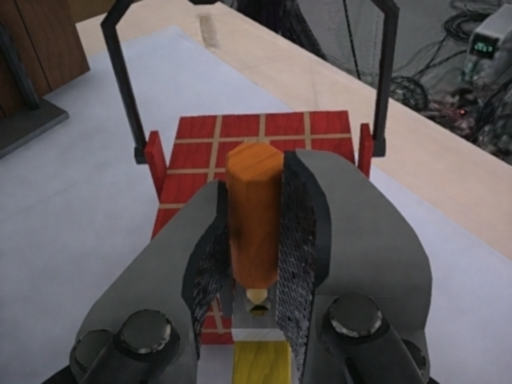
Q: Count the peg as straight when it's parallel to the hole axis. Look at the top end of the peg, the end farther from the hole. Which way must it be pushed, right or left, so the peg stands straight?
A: Left
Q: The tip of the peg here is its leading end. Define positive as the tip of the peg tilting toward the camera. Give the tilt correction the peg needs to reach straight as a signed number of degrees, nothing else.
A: 3
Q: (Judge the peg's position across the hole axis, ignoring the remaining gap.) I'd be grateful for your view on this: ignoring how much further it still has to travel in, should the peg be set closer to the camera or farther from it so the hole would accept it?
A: farther
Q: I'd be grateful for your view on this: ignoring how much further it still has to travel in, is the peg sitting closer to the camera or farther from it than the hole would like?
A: closer
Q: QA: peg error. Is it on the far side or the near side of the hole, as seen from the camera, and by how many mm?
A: Near side, 2.8 mm
